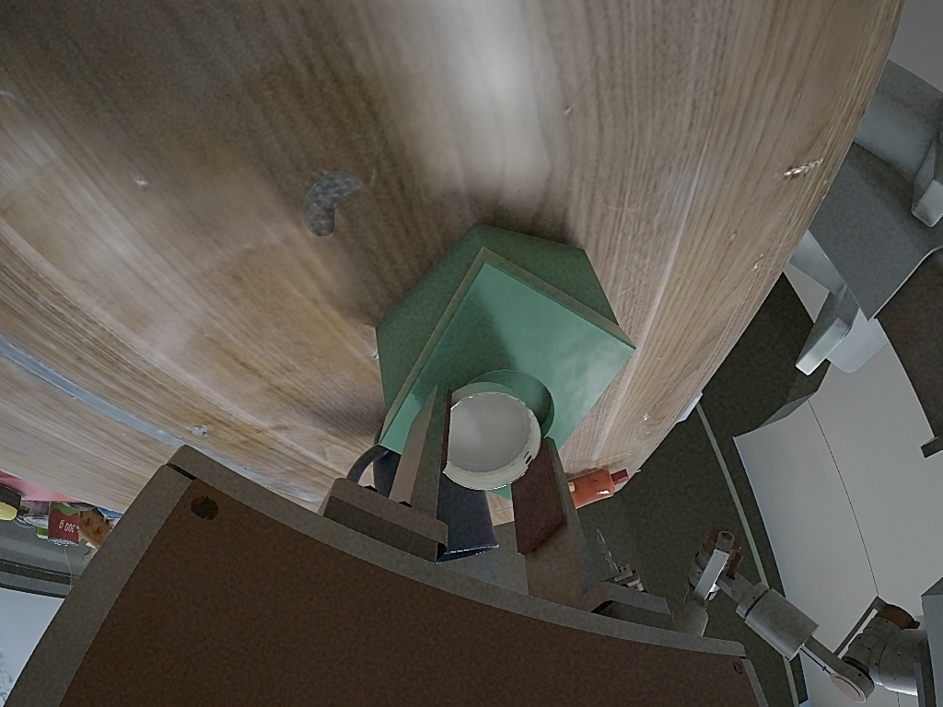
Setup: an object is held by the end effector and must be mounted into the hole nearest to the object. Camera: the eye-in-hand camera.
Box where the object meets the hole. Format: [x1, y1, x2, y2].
[410, 340, 630, 560]
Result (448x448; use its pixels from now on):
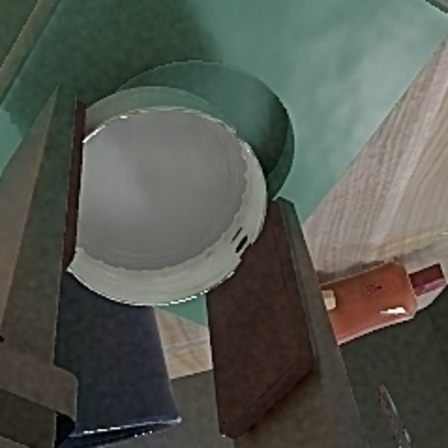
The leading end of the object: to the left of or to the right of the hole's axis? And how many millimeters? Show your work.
Leading end at (148,180), hole at (191,153)
Gap along the axis ≈ 8.6 mm
Pushed straight in, it lands at (147,156)
Its miss has a component of 44.1 px to the left
Scale that way ≈ 5.1 px/mm
Offset = 44.1 / 5.1 = 8.6 mm
=> 8.6 mm left
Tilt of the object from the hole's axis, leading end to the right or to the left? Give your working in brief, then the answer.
Leading end at (148,180)
10 mm back along its center line: (156,202)
If it were straight, that would be at (150,211)
The difference has a component of 7.0 px to the right
At about 5.61 px/mm, that's 7.0 / 5.61 = 1.2 mm
Its tail end leans asin(1.2 / 10) = 7° that way, so its leading end points to the left
=> left
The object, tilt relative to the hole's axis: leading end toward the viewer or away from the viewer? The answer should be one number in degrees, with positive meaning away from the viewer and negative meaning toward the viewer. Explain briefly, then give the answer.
If it were straight, the object would be seen about 34° from end-on
It's seen about 25° from end-on
Its tail end leans 34 - 25 = 9° toward the viewer, so its leading end points away from the viewer
=> 9
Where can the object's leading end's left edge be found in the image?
(48,193)
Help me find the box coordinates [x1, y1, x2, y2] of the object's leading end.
[47, 84, 246, 269]
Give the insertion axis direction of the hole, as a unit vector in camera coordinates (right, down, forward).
[-0.01, -0.42, 0.91]
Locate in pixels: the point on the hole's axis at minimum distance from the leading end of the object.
(194,178)
